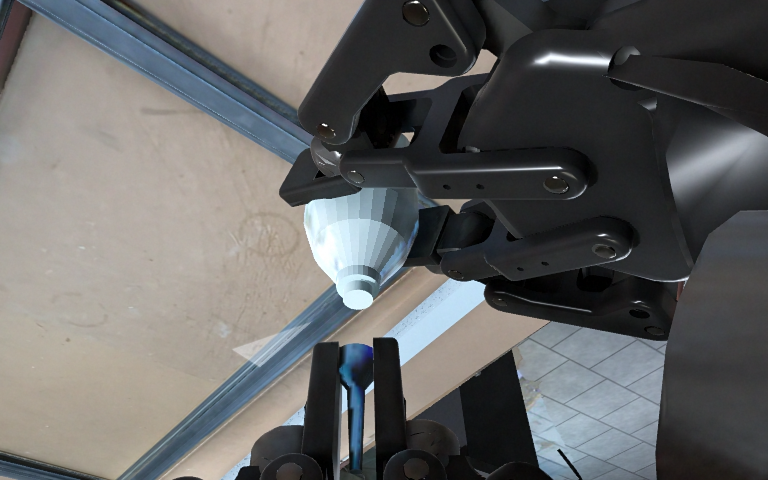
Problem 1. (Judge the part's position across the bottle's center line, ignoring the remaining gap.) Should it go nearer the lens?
Yes
